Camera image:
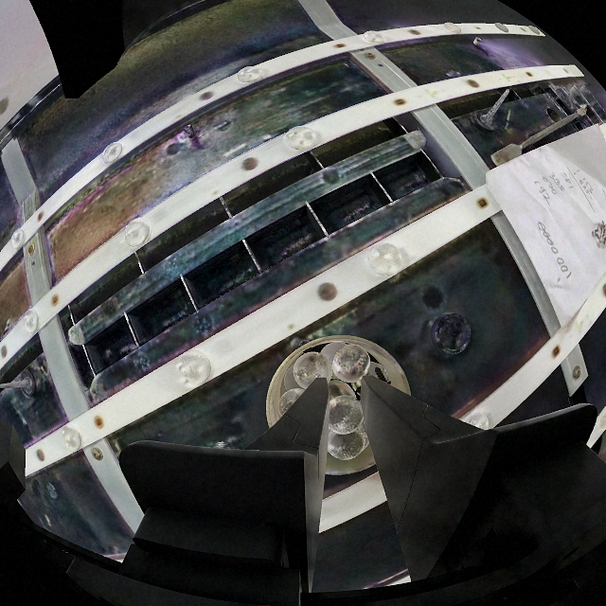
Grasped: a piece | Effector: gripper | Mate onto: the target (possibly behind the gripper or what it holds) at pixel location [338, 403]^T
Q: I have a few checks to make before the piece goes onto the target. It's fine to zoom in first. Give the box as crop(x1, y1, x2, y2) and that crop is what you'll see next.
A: crop(280, 370, 380, 470)
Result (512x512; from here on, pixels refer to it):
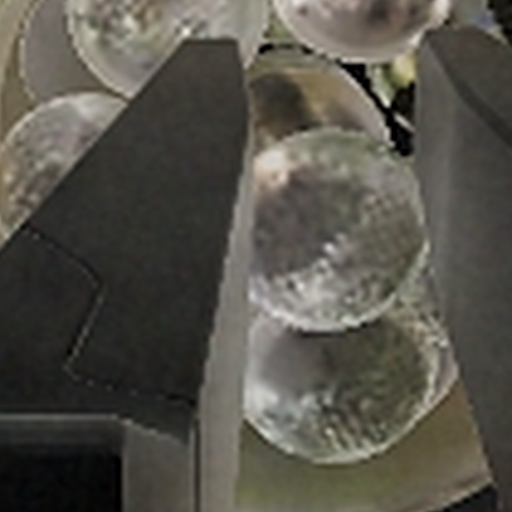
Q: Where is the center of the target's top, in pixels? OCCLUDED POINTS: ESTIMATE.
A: (298, 173)
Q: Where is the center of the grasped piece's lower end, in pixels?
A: (325, 228)
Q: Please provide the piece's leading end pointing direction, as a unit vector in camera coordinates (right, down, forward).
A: [0.01, 0.12, 0.99]
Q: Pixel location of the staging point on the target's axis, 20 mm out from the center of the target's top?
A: (325, 239)
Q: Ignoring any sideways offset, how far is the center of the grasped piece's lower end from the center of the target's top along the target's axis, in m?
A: Can't tell exactly from nearly end-on: roughly 0.0000 to 0.0130 m. A side view would settle it.
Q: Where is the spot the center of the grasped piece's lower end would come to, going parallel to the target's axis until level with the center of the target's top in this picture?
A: (319, 214)
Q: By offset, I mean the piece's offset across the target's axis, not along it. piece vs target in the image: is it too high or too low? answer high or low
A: low
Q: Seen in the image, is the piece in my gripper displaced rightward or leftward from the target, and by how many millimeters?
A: Rightward, 1.7 mm
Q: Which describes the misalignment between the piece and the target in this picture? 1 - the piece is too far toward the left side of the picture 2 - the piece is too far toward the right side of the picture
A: 2
